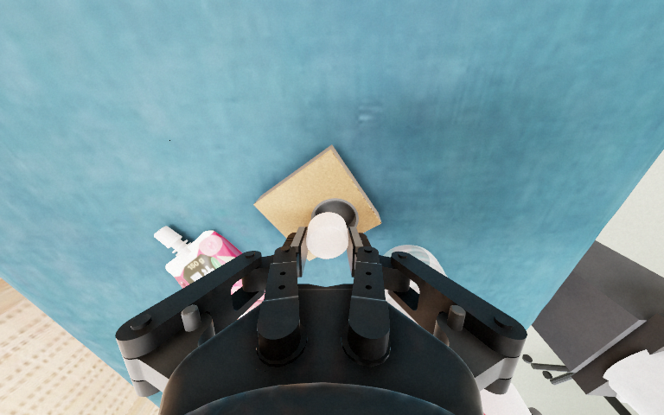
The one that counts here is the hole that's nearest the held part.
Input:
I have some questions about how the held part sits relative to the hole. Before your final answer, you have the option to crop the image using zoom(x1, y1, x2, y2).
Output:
zoom(270, 160, 370, 260)
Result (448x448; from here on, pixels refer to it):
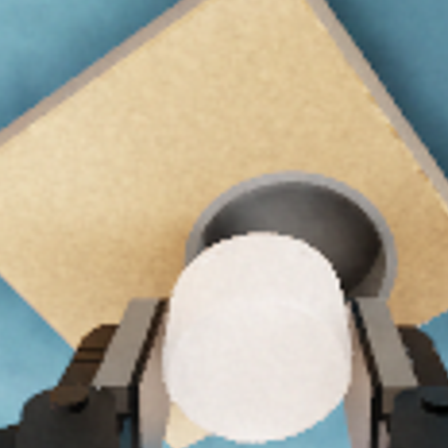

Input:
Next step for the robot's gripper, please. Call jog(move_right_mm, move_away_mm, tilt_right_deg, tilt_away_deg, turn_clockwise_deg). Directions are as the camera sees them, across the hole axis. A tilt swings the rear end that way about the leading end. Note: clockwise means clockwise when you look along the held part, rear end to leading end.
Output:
jog(5.7, -3.0, -4, 0, 0)

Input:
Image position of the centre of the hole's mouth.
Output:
(290, 266)

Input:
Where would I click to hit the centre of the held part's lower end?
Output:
(257, 305)

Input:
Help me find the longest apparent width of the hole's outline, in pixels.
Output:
191 px

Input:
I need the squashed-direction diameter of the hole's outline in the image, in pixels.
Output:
161 px

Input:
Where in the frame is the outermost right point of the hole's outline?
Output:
(385, 274)

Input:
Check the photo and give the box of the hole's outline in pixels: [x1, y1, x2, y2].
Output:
[195, 181, 386, 343]

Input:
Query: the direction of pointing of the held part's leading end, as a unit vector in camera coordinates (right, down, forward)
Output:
[-0.02, -0.48, 0.87]

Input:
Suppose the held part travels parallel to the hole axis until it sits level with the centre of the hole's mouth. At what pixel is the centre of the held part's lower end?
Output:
(260, 276)

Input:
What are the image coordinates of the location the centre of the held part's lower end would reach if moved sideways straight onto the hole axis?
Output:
(288, 294)
